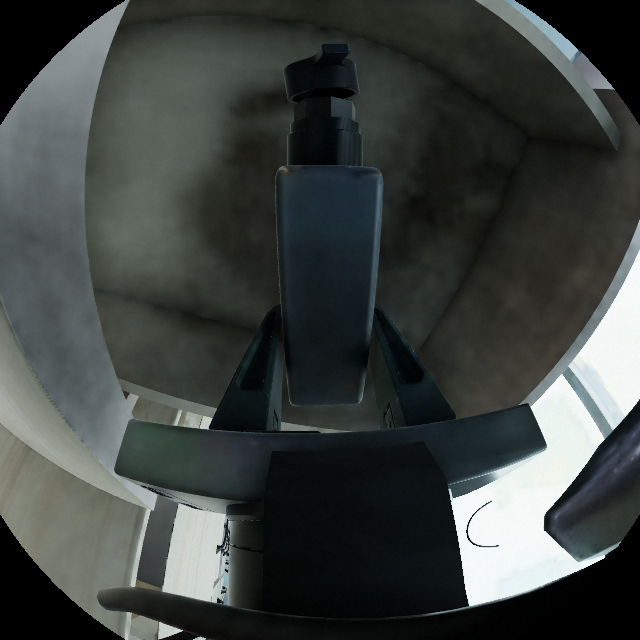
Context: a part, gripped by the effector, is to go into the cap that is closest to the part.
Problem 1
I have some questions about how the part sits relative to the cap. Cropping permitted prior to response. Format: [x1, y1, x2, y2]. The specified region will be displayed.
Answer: [190, 10, 490, 310]
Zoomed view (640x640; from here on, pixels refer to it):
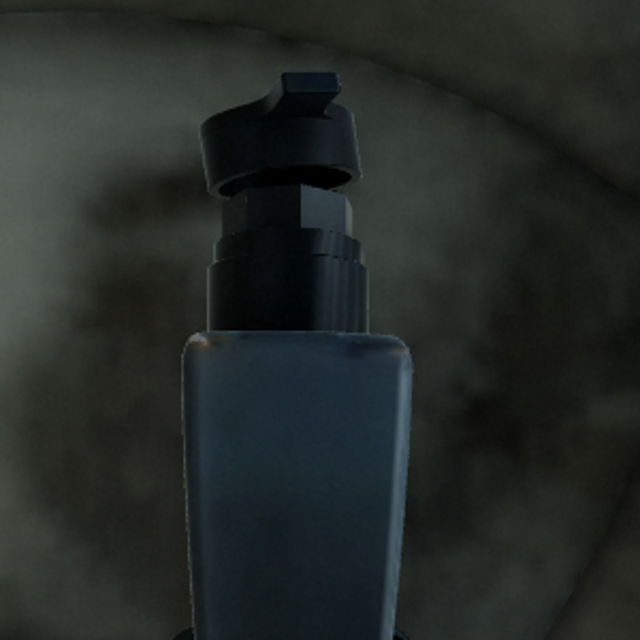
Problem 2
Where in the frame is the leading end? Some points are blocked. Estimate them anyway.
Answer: (288,204)
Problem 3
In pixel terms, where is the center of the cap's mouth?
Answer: (285,183)
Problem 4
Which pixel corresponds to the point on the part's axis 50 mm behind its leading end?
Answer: (287,444)
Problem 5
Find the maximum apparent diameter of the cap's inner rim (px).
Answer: 134 px
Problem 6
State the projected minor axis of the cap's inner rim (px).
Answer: 28 px
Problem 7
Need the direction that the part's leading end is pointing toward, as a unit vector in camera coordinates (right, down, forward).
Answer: [0.00, -0.88, -0.48]
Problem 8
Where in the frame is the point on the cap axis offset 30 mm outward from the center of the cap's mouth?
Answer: (303,318)
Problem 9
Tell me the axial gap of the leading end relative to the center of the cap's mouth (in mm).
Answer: 5.7 mm
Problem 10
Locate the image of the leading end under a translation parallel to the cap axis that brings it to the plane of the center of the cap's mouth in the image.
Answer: (284,179)
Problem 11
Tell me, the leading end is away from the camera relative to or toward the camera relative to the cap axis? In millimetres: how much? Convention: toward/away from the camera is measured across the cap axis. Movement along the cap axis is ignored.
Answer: Toward, 4.0 mm
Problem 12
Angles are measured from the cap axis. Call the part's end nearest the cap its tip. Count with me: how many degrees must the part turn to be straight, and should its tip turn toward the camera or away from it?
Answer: 7 degrees, toward the camera.
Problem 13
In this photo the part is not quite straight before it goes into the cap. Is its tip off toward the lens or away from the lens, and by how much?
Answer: Away from the lens, 7°
